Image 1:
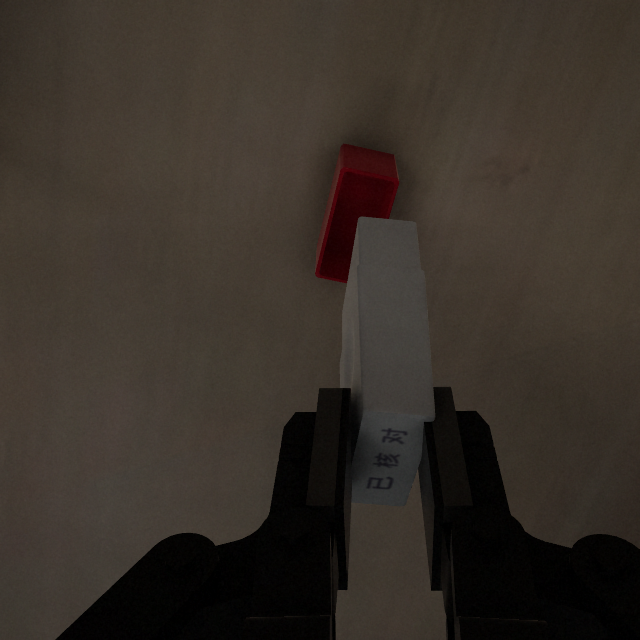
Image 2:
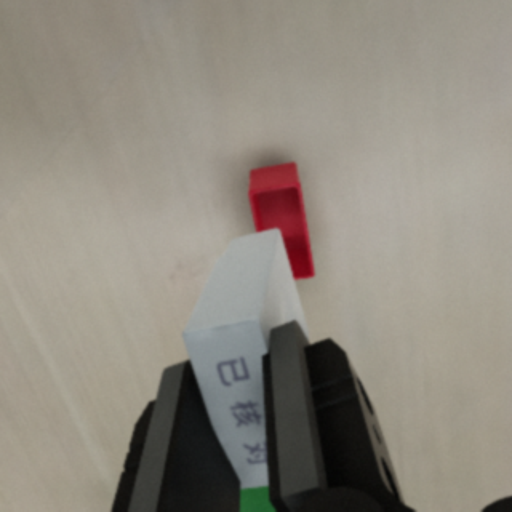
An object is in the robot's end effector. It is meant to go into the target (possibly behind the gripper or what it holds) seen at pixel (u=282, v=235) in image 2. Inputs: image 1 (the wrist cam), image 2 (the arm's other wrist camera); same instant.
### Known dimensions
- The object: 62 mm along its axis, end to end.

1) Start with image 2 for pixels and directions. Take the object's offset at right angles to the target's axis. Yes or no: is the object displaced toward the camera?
No
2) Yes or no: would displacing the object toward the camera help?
Yes
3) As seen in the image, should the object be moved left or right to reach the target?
Right
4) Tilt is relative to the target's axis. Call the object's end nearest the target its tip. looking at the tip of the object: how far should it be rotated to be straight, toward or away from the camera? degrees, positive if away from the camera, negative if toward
-13°
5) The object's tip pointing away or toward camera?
away
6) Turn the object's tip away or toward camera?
toward
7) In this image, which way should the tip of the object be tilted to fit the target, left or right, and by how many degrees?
Left, 4 degrees
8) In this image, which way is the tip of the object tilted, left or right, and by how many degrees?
Right, 4 degrees
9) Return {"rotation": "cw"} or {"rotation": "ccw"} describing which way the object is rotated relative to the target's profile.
{"rotation": "ccw"}
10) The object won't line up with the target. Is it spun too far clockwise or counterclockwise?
It's spun 6° too far counterclockwise.
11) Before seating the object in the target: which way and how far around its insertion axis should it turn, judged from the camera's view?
clockwise 6°
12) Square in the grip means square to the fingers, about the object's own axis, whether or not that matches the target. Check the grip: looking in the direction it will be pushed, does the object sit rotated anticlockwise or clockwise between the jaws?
It sits rotated clockwise between the jaws.
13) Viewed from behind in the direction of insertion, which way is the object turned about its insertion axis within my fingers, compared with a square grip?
Clockwise
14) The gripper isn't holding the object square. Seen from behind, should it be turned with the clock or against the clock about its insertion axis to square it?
It should be turned against the clock.
